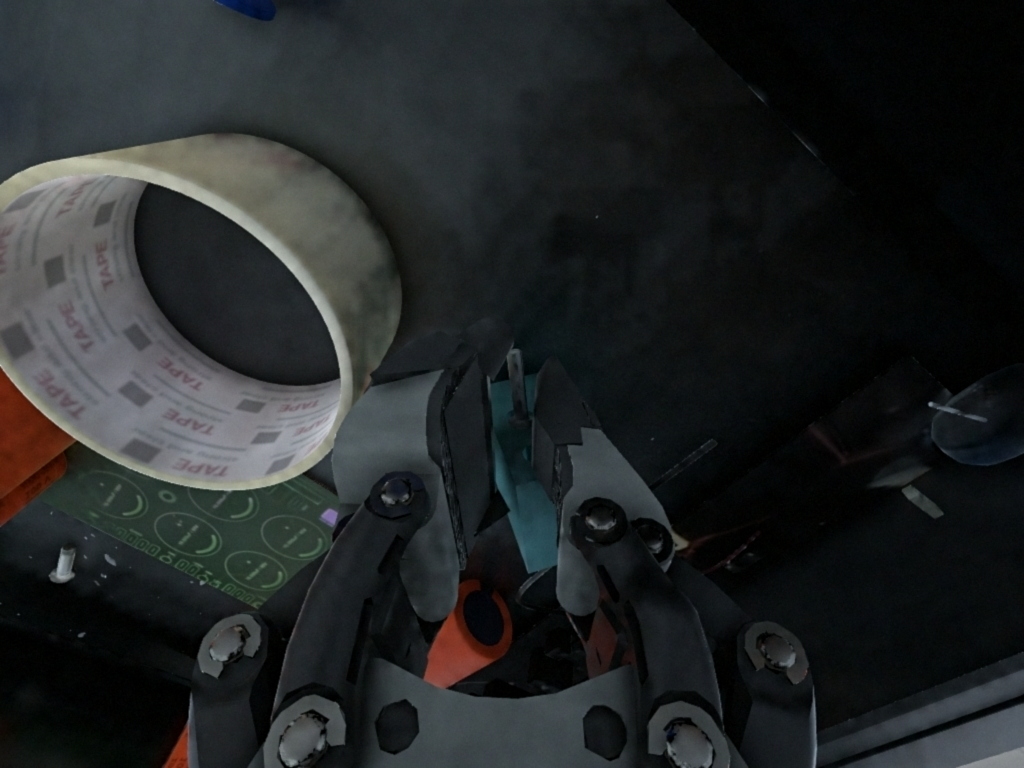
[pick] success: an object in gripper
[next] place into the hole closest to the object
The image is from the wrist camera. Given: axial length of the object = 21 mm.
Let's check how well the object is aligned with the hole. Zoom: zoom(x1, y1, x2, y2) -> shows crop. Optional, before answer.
zoom(410, 300, 610, 500)
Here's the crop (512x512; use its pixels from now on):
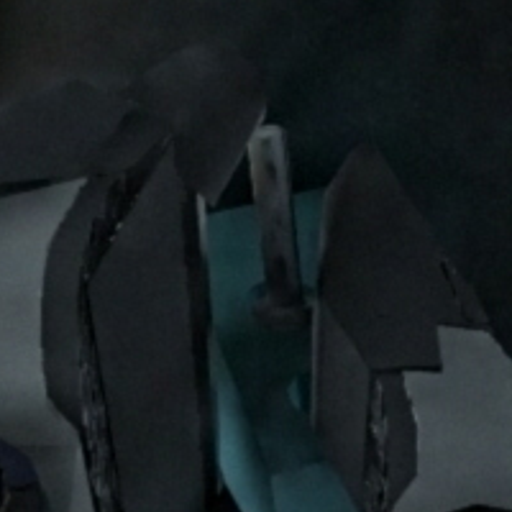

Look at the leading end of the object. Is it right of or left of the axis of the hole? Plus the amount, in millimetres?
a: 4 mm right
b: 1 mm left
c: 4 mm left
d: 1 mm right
c

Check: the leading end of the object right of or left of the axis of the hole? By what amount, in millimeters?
4 mm left

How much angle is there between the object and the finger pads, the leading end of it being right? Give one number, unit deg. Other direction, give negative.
6

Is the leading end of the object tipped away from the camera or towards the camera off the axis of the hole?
Towards

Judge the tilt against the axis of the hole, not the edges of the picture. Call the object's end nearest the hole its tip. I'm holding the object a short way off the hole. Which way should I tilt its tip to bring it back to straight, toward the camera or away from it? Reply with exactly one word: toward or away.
away

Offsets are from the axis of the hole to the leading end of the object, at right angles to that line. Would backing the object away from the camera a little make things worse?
Yes

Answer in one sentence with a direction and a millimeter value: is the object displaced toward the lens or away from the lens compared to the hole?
It is displaced 5 mm away from the lens.
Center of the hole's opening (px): (330, 393)
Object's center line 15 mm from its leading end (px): (272, 184)
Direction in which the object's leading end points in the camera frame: [0.11, 0.96, 0.24]

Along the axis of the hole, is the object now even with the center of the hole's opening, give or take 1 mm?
No
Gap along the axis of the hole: 7 mm
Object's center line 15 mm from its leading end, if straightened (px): (272, 201)
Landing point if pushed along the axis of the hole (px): (294, 369)
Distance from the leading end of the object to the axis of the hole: 6 mm
